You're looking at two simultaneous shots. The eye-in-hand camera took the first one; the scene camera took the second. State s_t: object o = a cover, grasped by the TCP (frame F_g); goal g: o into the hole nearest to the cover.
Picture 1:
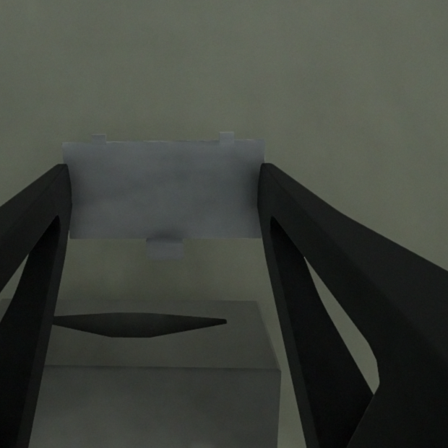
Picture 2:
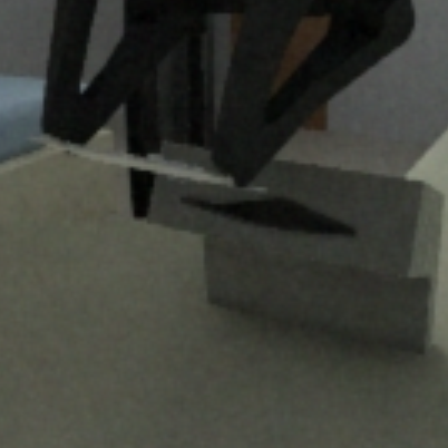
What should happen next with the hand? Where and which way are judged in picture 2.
Shift the cover 5 mm toward the bottom of the picture and 12 mm nearer to the camera. Then push it straight in.
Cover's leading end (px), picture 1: (165, 255)
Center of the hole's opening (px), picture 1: (131, 324)
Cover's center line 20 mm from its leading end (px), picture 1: (163, 194)
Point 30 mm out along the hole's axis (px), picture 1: (128, 243)
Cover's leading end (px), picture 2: (185, 173)
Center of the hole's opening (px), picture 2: (262, 209)
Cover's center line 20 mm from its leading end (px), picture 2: (143, 160)
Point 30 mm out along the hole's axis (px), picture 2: (214, 198)
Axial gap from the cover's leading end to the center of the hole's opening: 29 mm
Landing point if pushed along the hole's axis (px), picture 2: (234, 187)
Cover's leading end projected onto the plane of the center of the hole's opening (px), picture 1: (166, 337)
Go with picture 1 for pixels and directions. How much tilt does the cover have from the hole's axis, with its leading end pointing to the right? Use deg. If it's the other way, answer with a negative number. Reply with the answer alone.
0
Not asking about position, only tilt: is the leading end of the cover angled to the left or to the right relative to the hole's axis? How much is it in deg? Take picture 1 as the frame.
0°
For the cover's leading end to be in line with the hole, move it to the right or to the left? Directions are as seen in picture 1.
Left
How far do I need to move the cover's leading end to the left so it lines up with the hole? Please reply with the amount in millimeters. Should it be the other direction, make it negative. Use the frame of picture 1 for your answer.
11
